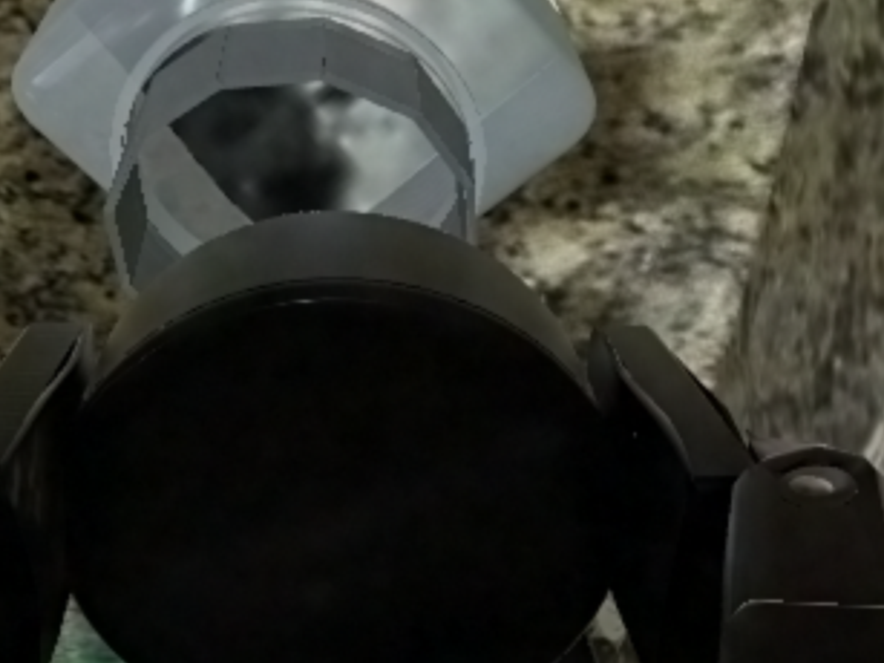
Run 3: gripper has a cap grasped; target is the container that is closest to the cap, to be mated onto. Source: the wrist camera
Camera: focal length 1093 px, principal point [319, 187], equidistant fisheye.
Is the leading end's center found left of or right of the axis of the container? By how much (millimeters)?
Right, 7 mm
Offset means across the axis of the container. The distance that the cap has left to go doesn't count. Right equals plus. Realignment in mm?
-7 mm
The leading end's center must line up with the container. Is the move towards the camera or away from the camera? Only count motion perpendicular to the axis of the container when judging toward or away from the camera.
Towards
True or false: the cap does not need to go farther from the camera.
True
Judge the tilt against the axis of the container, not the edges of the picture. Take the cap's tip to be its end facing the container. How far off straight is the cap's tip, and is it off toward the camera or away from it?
12°, away from the camera
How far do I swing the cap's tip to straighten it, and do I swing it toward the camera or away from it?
12°, toward the camera
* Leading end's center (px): [340, 445]
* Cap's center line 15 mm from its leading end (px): [341, 531]
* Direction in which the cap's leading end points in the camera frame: [0.01, -0.35, 0.94]
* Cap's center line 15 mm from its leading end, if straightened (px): [339, 554]
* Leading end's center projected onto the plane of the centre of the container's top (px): [342, 262]
